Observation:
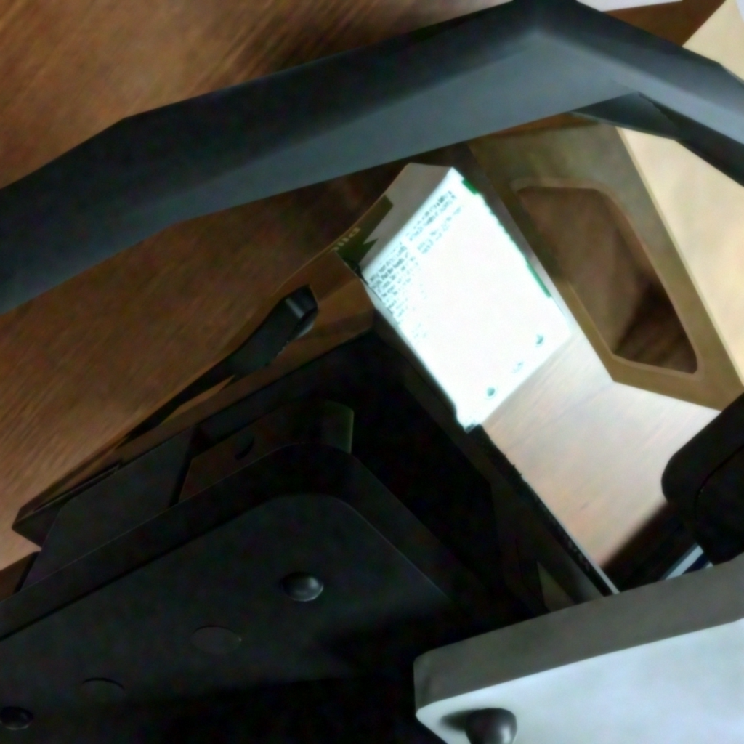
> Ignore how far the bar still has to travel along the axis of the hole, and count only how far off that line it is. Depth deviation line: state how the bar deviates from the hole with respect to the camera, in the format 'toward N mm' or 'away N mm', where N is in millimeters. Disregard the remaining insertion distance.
away 5.1 mm
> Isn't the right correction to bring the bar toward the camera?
Yes
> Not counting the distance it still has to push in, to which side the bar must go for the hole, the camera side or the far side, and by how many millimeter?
To the camera side, 5.1 mm.
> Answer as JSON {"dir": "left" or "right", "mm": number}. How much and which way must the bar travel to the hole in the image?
{"dir": "right", "mm": 26.6}
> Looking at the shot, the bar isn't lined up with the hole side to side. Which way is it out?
Left
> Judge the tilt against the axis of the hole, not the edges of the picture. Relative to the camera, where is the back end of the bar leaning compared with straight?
Away from the camera
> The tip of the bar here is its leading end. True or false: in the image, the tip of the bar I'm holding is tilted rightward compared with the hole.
True
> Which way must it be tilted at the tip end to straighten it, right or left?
left
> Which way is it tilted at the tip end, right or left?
right
